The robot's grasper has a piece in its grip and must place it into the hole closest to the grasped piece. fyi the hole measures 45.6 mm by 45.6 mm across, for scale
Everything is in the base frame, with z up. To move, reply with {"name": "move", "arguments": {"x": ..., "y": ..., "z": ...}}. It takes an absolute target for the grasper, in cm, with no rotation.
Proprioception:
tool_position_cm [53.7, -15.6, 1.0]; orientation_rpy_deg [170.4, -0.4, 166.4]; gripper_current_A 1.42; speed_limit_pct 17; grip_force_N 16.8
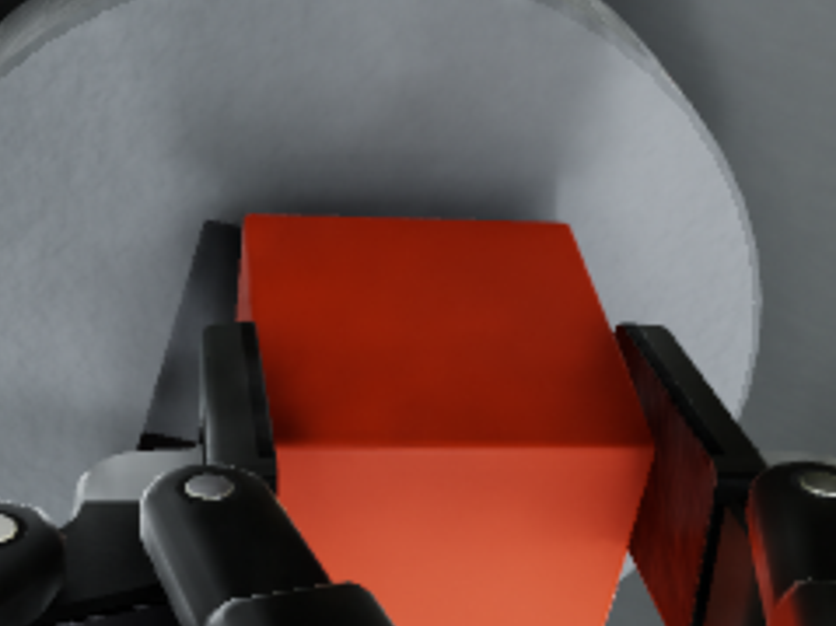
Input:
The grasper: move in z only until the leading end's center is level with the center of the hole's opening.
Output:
{"name": "move", "arguments": {"x": 53.7, "y": -15.6, "z": 0.5}}

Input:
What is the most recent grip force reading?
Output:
16.8 N

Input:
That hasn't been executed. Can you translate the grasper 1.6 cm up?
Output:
{"name": "move", "arguments": {"x": 53.7, "y": -15.6, "z": 2.6}}
